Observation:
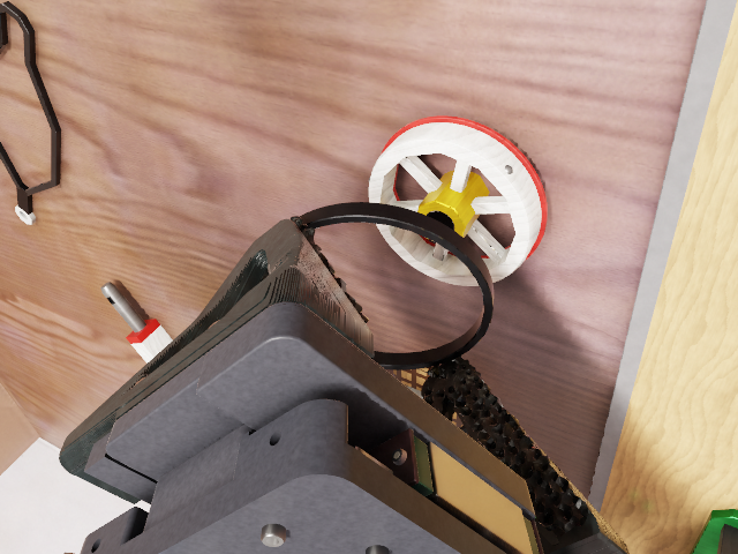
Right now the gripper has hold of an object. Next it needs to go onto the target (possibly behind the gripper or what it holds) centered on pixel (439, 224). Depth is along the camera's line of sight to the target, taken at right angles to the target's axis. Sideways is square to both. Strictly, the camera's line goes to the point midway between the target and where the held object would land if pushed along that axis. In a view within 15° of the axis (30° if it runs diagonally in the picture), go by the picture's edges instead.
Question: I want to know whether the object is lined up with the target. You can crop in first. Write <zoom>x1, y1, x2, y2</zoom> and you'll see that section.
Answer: <zoom>200, 40, 530, 370</zoom>
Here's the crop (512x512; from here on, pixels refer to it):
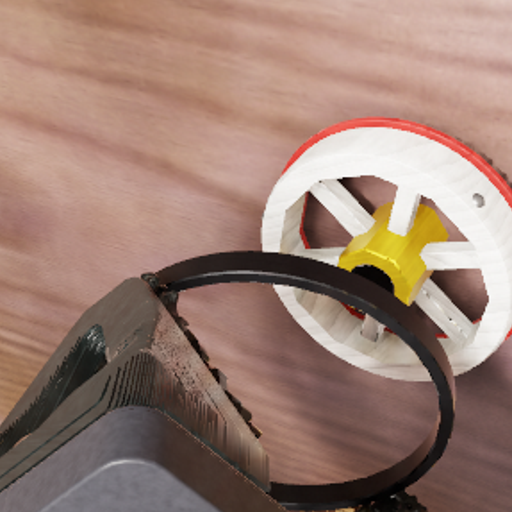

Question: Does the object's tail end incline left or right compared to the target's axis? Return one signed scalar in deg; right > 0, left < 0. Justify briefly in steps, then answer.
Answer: Leading end at [276, 385]
10 mm back along its center line: [268, 422]
If it were straight, that would be at [252, 416]
The difference has a component of 16.2 px right
At about 5.06 px/mm, that's 16.2 / 5.06 = 3.2 mm
Its tail end leans asin(3.2 / 10) = 19° that way, so its leading end points left
So: 19

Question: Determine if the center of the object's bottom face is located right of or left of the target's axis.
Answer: left

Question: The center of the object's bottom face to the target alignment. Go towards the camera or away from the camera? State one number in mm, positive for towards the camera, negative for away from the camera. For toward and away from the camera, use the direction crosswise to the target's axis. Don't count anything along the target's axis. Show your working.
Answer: Leading end at [276, 385], target at [371, 284]
Gap along the axis ≈ 44.8 mm
Pushed straight on, it lands at [367, 265]
Its miss has a component of 13.7 px towards the camera
Scale that way ≈ 3.13 px/mm
Offset = 13.7 / 3.13 = 4.4 mm
So: -4.4

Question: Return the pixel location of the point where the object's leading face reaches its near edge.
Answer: [353, 271]

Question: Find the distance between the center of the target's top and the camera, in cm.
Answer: 23.3 cm

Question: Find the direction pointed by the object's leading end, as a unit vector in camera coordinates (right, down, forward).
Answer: [0.17, -0.73, 0.66]

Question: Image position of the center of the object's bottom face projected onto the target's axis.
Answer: [281, 405]
